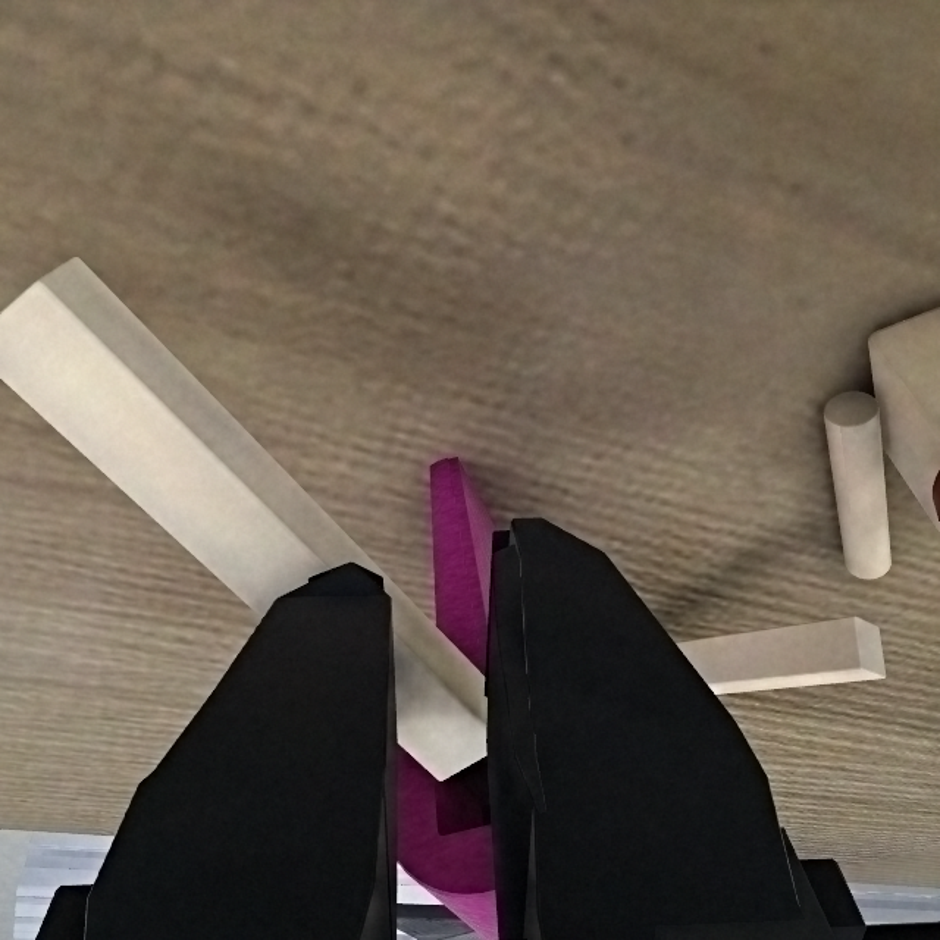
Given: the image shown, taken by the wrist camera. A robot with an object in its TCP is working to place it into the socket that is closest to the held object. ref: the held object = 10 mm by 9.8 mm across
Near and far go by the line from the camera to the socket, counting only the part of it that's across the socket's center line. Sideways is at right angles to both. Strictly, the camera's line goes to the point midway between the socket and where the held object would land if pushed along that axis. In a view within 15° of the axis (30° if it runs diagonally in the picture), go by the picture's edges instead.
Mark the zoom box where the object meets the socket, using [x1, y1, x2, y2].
[340, 640, 610, 910]
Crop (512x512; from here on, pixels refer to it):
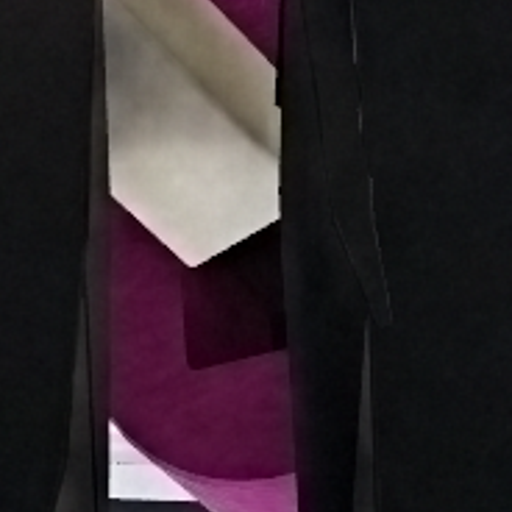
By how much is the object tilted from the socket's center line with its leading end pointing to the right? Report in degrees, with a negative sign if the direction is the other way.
+6
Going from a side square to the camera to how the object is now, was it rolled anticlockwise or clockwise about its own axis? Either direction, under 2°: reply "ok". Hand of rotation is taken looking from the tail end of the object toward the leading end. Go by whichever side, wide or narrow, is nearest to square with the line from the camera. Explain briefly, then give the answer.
Across its leading end, its midline runs from (189, 214) to (309, 143)
Square to the camera, that would run from (197, 237) to (299, 123)
So it's rolled about 29° clockwise
So: Clockwise
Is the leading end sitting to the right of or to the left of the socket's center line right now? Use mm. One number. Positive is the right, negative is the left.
+2.9
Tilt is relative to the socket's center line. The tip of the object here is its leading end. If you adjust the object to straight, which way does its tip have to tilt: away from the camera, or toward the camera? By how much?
Away from the camera, 22 degrees
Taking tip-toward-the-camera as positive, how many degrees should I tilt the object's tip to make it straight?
-22 degrees
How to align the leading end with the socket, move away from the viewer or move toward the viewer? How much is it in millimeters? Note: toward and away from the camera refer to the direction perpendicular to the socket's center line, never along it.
0.4 mm toward
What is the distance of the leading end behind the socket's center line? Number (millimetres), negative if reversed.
+0.4
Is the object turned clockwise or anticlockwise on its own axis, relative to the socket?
Anticlockwise
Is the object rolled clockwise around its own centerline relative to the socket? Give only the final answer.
No
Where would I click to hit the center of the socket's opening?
(261, 265)
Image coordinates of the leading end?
(248, 179)
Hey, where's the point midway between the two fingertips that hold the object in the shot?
(191, 1)
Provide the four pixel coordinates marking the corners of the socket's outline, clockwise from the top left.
(175, 206), (331, 163), (356, 331), (187, 373)
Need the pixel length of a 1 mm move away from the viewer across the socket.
13.1
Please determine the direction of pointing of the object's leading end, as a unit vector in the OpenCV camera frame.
[0.59, 0.70, 0.39]
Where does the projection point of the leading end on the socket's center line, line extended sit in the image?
(218, 213)
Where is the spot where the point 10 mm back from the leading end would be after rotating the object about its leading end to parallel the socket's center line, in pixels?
(193, 108)
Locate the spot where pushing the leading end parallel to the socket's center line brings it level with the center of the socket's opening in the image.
(289, 232)
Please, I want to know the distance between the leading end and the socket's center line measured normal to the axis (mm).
2.9
